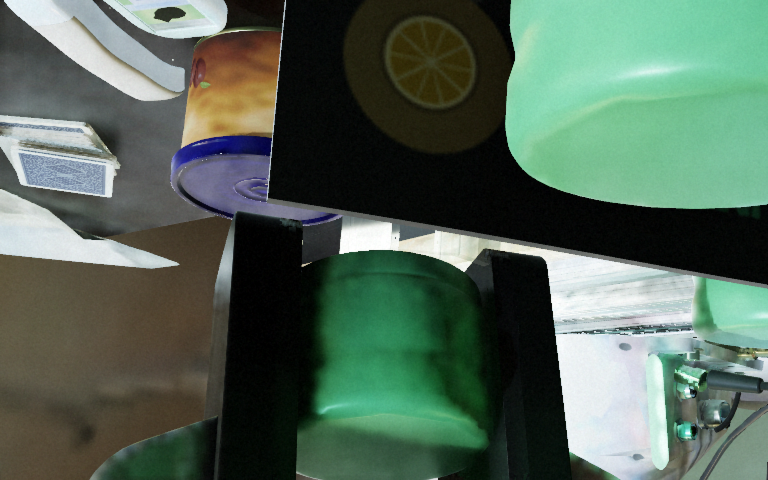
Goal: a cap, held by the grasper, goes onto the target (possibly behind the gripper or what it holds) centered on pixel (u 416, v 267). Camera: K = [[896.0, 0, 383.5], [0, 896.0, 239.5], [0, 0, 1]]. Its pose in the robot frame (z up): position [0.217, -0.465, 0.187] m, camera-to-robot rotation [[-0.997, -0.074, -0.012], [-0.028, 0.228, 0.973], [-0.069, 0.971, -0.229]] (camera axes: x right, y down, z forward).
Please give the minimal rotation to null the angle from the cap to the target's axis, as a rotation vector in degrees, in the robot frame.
[-20, 5, 0]
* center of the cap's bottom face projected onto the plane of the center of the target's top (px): (379, 265)
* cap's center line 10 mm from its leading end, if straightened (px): (370, 387)
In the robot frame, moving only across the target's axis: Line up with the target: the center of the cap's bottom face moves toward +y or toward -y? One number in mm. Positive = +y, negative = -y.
-0.2
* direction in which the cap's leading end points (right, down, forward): [-0.02, -0.84, 0.55]
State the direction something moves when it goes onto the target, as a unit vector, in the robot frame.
[0.00, 0.00, -1.00]
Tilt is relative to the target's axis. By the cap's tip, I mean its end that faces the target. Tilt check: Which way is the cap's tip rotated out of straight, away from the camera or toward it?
The tip is rotated 20° away from the camera.
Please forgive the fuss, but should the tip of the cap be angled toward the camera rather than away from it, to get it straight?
Yes
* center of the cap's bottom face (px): (376, 304)
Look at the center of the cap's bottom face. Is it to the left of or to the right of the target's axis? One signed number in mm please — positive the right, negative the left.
-4.5
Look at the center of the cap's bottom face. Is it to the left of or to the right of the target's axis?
left
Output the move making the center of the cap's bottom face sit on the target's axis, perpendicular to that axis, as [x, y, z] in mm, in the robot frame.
[-4.5, -0.2, 0.0]
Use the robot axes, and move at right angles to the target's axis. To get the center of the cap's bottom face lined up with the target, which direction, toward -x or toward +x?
-x
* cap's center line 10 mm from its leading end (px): (378, 380)
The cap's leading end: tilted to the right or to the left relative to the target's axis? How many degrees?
5 degrees left
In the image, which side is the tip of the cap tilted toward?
Left
